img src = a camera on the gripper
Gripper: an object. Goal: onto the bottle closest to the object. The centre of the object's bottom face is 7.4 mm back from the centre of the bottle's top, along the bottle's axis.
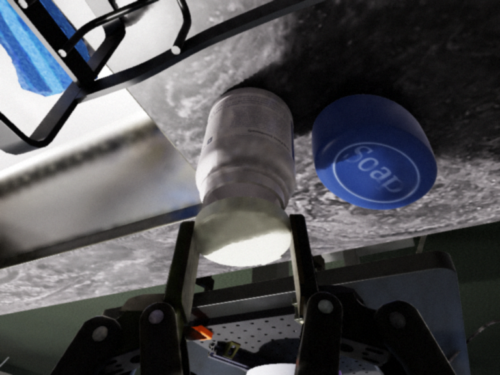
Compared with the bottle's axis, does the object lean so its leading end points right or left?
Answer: left

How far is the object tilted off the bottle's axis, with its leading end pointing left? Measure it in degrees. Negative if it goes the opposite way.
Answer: 5

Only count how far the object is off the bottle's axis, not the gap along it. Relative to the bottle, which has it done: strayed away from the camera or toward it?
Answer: away
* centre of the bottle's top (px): (243, 208)
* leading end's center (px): (242, 227)
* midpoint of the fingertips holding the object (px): (242, 228)
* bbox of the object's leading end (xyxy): [193, 196, 290, 253]
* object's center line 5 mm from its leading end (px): (242, 236)
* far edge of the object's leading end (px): (239, 253)
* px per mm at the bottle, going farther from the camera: 1.4
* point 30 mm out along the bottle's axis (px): (237, 268)
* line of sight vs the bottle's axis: 52°
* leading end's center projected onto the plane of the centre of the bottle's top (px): (243, 214)
